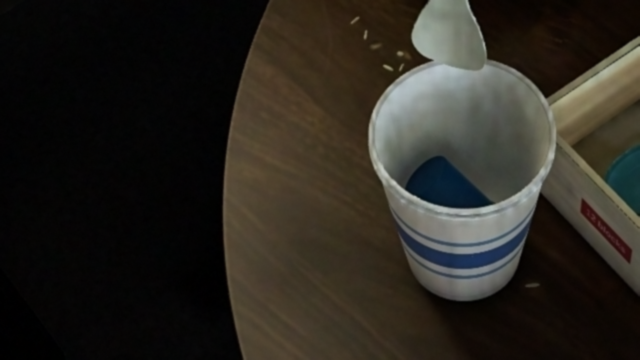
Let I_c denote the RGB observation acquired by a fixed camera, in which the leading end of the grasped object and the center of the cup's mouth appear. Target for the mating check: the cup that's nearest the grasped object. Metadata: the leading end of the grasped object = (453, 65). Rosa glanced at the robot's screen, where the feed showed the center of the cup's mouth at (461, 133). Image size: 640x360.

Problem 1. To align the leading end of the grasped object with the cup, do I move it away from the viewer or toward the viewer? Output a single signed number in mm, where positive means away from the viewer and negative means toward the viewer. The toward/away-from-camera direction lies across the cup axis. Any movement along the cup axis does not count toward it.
2.9

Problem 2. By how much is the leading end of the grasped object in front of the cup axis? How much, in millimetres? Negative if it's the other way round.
2.9

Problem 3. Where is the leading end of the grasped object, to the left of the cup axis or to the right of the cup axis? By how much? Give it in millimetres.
3.1 mm left

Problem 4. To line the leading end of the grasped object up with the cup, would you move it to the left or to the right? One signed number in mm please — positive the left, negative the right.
-3.1

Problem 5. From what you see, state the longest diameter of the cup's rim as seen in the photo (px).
176

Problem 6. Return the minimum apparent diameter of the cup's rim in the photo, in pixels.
147

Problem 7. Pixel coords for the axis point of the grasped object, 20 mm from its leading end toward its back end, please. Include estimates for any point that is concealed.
(452, 38)

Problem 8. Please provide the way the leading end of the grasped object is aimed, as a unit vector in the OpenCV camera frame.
[0.09, 0.52, 0.85]

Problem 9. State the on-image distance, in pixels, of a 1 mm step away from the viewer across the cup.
1.8

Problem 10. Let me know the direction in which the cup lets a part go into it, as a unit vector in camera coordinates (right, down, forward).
[0.08, 0.52, 0.85]

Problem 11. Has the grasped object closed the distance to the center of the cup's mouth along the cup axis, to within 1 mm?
No

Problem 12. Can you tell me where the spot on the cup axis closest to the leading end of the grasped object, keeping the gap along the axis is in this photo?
(460, 60)

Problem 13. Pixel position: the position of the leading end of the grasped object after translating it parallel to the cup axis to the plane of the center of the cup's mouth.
(455, 138)

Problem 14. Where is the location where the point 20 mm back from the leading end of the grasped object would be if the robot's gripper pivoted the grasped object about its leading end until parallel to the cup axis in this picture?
(452, 38)
